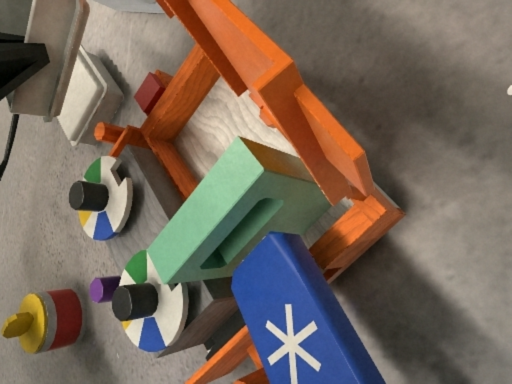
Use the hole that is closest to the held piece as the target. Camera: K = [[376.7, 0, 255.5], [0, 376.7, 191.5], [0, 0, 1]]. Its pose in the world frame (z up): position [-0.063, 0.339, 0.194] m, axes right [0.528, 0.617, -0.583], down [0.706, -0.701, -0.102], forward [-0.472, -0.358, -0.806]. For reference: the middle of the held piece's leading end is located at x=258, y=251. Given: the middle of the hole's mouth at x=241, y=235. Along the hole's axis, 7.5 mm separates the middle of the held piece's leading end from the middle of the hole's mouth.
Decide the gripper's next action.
Swing the held piece's rear end 7° right and 6° away from the camera, pivoting on its leading end. Turn it 7° clockwise, as seen from its rear end. Shift the held piece 2 mm left and 8 mm towards the camera. Then push it straight in.
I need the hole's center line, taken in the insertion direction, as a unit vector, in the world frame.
[-1.00, 0.00, 0.00]
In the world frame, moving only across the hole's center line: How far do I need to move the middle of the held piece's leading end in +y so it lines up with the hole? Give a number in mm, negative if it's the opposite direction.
2
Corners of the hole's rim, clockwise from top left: x=262, y=196, x=286, y=200, x=224, y=267, x=196, y=269
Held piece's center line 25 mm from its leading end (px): x=283, y=301
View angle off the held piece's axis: 64°
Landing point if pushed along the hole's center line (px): x=249, y=238
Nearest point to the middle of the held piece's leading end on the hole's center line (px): x=250, y=249
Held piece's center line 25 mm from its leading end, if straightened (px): x=290, y=299
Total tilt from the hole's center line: 10°
